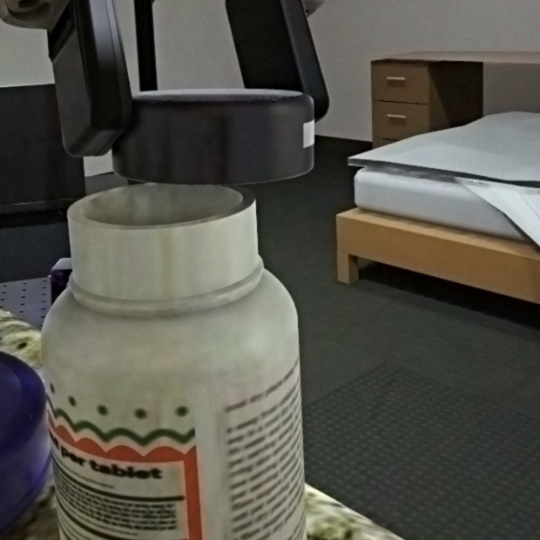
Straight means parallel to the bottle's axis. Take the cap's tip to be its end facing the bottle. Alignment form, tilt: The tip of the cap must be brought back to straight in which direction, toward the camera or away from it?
The tip must be brought back 3° away from the camera.

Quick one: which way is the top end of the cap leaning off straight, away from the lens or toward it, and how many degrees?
Away from the lens, 3°

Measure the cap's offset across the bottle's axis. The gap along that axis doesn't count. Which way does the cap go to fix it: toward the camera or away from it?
Toward the camera, 5.5 mm.

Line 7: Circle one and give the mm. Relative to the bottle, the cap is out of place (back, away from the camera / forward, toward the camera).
Back, away from the camera, 5.5 mm

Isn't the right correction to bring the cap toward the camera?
Yes

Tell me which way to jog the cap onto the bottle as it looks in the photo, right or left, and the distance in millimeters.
Left, 10.4 millimeters

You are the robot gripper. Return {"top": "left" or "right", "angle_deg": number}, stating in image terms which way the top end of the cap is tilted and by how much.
{"top": "right", "angle_deg": 3}

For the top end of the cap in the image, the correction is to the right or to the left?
left

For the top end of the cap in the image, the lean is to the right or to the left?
right
